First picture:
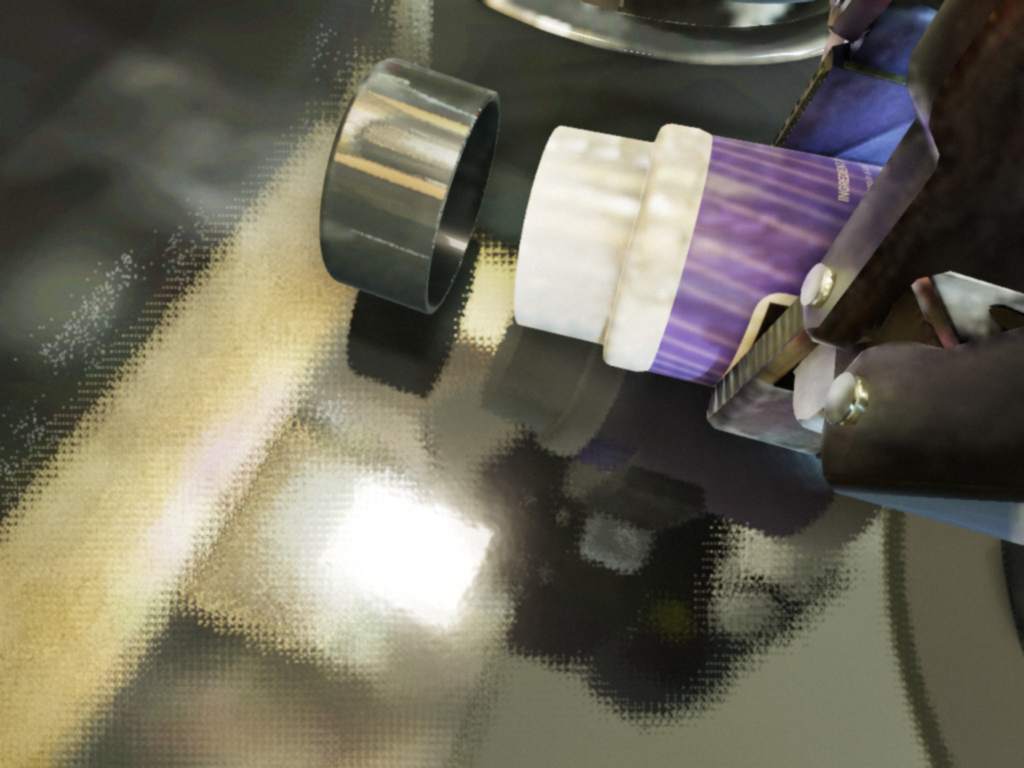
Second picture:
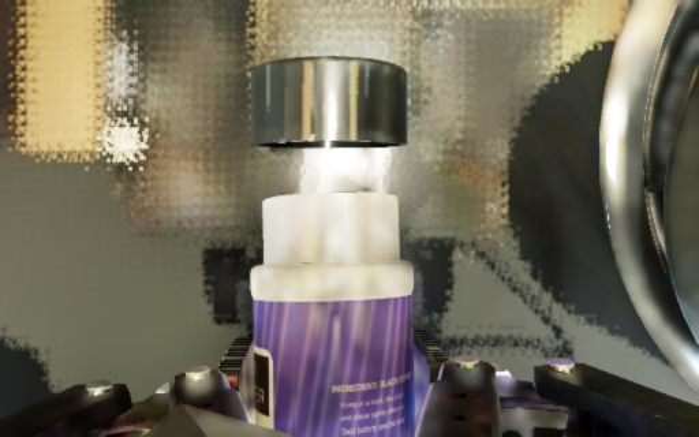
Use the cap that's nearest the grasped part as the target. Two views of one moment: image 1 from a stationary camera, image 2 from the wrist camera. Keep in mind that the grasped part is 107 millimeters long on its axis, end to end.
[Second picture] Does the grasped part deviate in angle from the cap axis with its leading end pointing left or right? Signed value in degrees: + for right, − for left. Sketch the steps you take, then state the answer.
Leading end at (330, 199)
50 mm back along its center line: (334, 378)
If it were straight, that would be at (330, 370)
The difference has a component of 3.6 px right
At about 3.5 px/mm, that's 3.6 / 3.5 = 1.0 mm
Its tail end leans asin(1.0 / 50) = 1° that way, so its leading end points left
So: -1

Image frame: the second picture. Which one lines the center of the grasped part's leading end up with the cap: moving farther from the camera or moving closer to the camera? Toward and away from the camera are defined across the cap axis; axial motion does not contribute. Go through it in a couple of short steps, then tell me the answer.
The second picture: leading end at (330, 199), cap at (330, 145)
The first picture: leading end at (539, 229), cap at (464, 209)
Let g be the gap along the axis, d the offset away from the second picture's camera, and s the offset to the right in the second picture
s ≈ 0.1 mm
In the second picture it looks 15.5 mm out along the axis: 1.0 g + 0.05 d = 15.5
In the first picture it looks -1.2 mm across the axis (down is positive): 0.62 d - 0.79 s = -1.2
Solving: g = 15.6 mm, d = -1.8 mm
So: Farther

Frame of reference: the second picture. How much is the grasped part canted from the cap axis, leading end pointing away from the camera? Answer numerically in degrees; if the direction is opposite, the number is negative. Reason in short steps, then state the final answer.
If it were straight, the grasped part would be seen about 93° from end-on
It's seen about 84° from end-on
Its tail end leans 93 - 84 = 9° closer to the camera, so its leading end points farther from the camera
So: 9
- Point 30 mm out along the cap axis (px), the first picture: (605, 259)
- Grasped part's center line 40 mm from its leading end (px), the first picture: (745, 274)
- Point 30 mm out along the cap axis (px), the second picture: (330, 249)
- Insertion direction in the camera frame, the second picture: [0.00, -1.00, -0.09]
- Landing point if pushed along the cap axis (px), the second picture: (330, 144)
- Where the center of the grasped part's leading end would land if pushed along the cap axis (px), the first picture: (464, 202)

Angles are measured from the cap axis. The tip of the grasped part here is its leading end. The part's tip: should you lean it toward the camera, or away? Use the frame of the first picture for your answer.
toward

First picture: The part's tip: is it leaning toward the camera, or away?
away

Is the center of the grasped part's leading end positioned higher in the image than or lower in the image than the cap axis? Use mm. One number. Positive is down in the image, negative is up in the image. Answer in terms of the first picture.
-1.2

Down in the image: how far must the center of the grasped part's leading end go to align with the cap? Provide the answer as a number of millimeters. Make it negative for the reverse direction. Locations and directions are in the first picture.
1.2
